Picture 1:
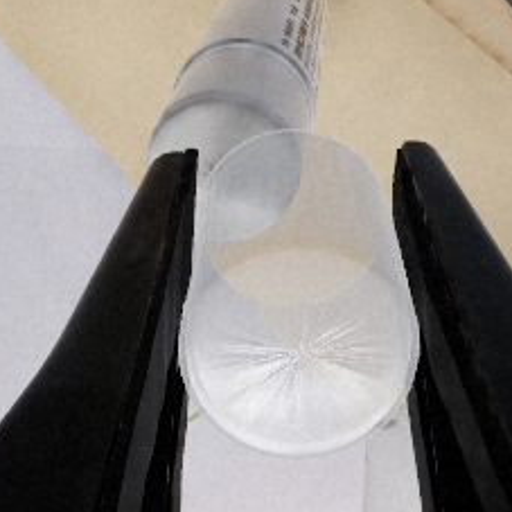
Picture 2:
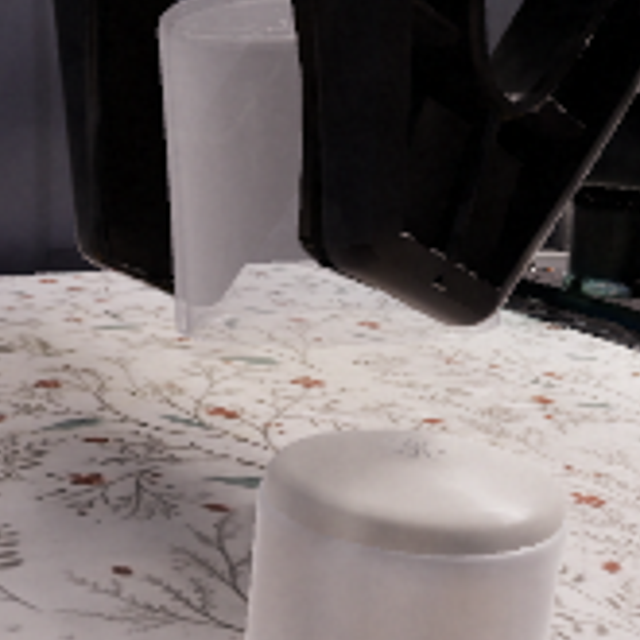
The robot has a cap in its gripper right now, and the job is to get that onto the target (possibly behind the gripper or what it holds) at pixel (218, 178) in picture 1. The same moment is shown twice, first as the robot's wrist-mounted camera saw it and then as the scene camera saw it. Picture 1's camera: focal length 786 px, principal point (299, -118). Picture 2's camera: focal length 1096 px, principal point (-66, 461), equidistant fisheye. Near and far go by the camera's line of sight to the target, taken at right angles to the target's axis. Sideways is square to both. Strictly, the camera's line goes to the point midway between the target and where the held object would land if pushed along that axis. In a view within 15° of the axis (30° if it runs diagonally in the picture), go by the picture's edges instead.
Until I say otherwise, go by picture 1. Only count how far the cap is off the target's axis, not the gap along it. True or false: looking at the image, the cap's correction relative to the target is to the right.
False

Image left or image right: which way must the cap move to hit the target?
Image left

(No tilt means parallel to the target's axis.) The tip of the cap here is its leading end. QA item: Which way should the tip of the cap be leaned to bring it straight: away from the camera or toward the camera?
The tip should be leaned 2° toward the camera.
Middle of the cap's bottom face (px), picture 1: (293, 219)
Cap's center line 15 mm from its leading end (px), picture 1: (296, 291)
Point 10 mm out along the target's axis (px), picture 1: (205, 218)
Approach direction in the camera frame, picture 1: [0.08, -0.15, 0.99]
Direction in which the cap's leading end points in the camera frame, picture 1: [-0.04, -0.13, 0.99]
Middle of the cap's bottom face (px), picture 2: (338, 325)
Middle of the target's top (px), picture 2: (419, 448)
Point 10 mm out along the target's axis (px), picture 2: (430, 311)
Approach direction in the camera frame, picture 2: [0.03, 0.95, 0.31]
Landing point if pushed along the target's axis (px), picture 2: (333, 408)
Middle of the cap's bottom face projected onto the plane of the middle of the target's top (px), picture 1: (297, 192)
